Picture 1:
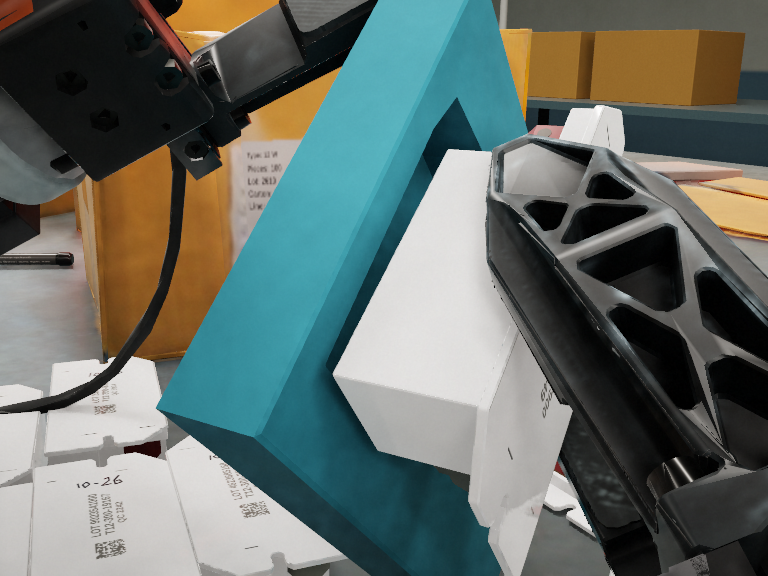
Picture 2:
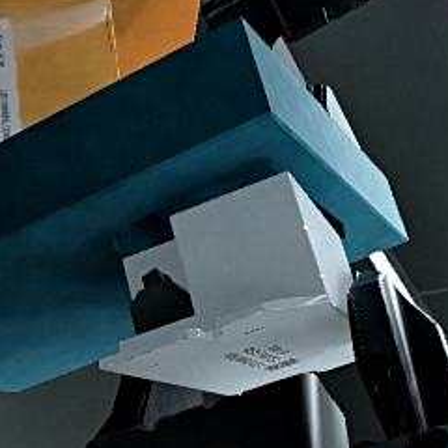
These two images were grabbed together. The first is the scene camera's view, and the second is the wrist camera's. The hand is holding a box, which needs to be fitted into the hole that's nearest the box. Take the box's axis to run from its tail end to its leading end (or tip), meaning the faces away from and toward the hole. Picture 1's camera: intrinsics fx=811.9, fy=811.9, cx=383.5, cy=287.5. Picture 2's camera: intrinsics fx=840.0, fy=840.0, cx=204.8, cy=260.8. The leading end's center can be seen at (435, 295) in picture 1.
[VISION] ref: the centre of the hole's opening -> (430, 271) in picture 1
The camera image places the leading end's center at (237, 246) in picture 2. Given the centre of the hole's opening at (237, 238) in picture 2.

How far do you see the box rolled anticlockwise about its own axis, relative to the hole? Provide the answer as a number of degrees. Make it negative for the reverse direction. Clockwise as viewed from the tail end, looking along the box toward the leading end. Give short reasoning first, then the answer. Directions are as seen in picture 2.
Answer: Across its leading end, its midline runs from (157, 276) to (322, 214)
Matched to the hole, that would run from (161, 278) to (320, 211)
So it's rolled about 6° clockwise
So: -6
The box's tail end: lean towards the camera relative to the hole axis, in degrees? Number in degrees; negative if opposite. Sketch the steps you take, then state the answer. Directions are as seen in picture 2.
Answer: Leading end at (237, 246)
20 mm back along its center line: (263, 332)
If it were straight, that would be at (262, 332)
The difference has a component of 0.3 px further from the camera
At about 1.05 px/mm, that's 0.3 / 1.05 = 0.3 mm
Its tail end leans asin(0.3 / 20) = 1° that way, so its leading end points nearer to the camera
So: -1
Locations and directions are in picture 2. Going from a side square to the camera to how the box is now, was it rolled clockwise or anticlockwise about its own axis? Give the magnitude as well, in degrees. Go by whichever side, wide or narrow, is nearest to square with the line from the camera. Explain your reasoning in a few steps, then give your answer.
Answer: Across its leading end, its midline runs from (157, 276) to (322, 214)
Square to the camera, that would run from (151, 272) to (324, 220)
So it's rolled about 13° anticlockwise
So: Anticlockwise, 13°
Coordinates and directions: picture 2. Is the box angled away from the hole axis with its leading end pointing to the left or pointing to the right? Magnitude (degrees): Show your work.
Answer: Leading end at (237, 246)
20 mm back along its center line: (263, 332)
If it were straight, that would be at (262, 332)
The difference has a component of 1.0 px to the right
At about 4.73 px/mm, that's 1.0 / 4.73 = 0.2 mm
Its tail end leans asin(0.2 / 20) = 1° that way, so its leading end points to the left
So: Left, 1°
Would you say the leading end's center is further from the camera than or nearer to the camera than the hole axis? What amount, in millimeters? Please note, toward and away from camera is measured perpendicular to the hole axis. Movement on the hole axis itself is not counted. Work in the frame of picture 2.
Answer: Nearer, 6.0 mm
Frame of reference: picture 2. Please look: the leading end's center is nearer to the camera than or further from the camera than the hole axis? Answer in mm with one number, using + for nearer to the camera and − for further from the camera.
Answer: +6.0
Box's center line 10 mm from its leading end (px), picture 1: (485, 302)
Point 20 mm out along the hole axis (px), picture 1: (528, 286)
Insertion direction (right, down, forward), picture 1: [-0.87, -0.15, 0.47]
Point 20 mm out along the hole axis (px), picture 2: (261, 321)
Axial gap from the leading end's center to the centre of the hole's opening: 3.8 mm
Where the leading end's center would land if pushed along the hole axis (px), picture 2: (233, 230)
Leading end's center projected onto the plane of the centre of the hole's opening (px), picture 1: (417, 292)
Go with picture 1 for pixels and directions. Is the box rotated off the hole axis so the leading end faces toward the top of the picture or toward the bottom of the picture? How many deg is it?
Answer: Down, 1°
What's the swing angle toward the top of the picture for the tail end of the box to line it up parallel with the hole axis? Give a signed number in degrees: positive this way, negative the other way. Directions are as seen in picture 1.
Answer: -1
